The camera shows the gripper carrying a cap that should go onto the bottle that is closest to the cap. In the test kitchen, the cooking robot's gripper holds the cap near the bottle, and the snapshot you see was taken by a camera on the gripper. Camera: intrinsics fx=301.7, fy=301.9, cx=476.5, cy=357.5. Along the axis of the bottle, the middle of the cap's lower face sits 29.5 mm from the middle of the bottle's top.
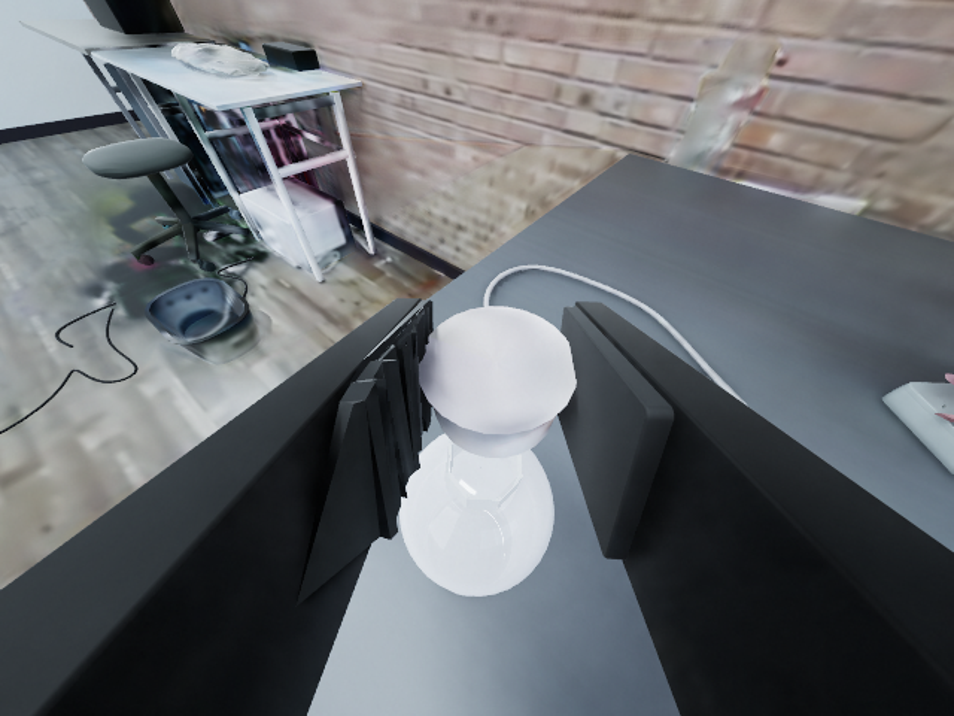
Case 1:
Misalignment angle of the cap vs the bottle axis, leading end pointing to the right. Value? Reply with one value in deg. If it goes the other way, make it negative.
3

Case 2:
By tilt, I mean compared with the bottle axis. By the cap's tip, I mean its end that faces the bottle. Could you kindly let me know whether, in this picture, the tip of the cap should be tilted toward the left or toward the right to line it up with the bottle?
The tip should be tilted toward the left.

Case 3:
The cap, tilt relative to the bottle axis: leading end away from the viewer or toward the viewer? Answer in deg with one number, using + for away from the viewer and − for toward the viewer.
1

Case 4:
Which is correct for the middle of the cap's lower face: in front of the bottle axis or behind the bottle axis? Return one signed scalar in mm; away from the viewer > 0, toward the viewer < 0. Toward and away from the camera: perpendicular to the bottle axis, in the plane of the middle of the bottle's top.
5.5

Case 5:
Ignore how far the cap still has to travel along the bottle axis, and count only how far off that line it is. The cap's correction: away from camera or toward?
Toward the camera.
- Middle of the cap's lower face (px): (494, 398)
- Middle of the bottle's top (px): (484, 459)
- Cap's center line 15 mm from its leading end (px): (496, 364)
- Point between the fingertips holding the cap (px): (495, 353)
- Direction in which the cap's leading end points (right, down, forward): [0.02, 0.62, 0.79]
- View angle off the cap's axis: 30°
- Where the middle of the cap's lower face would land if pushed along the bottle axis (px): (486, 443)
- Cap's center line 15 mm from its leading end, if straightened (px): (500, 364)
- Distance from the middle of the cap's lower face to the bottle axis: 5.5 mm
